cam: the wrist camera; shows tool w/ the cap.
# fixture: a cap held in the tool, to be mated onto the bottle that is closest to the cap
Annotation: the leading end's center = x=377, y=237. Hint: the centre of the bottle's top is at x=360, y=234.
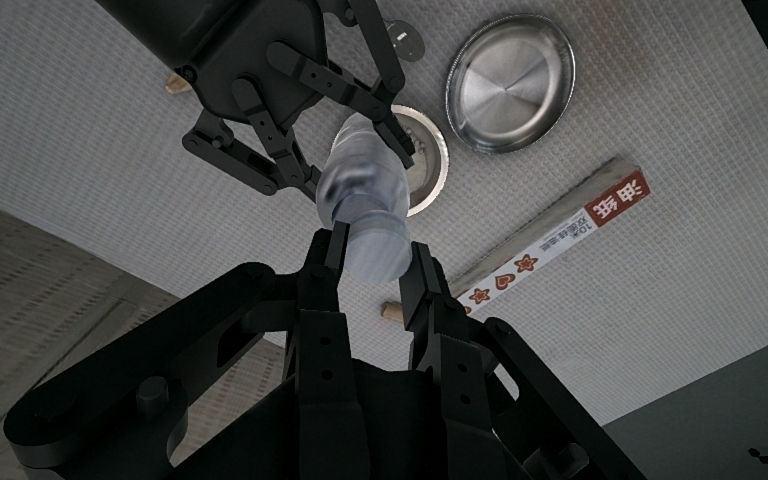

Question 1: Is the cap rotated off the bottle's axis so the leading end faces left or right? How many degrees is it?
0°
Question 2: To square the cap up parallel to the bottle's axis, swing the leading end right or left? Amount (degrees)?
0°
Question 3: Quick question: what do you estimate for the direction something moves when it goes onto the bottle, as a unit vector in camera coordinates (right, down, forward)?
[-0.01, -0.53, 0.85]
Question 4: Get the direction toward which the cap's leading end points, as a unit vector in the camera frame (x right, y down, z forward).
[0.00, -0.59, 0.81]
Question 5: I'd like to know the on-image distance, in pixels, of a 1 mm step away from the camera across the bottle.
1.7
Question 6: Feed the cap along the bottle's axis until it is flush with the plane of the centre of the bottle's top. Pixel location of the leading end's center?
x=377, y=234
